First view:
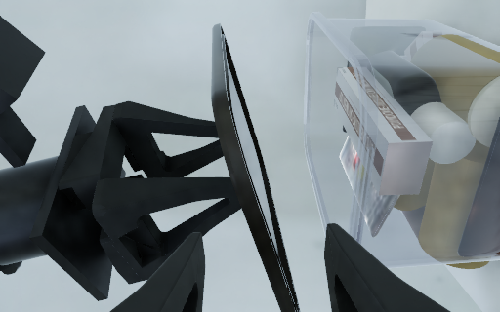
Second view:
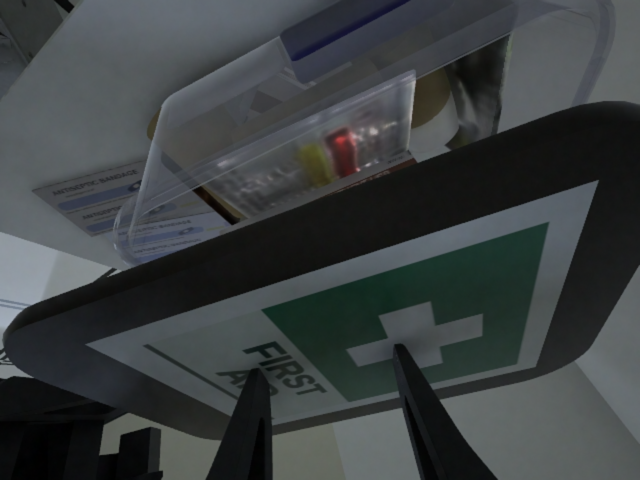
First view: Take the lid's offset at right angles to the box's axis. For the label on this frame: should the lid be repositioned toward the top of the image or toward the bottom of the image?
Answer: Top
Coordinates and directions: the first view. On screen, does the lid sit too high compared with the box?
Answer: No
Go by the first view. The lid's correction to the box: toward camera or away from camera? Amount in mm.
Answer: Away from camera, 25.3 mm.
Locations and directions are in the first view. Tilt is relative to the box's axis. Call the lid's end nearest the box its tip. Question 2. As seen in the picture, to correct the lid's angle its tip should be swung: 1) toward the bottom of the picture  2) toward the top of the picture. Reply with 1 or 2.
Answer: 1
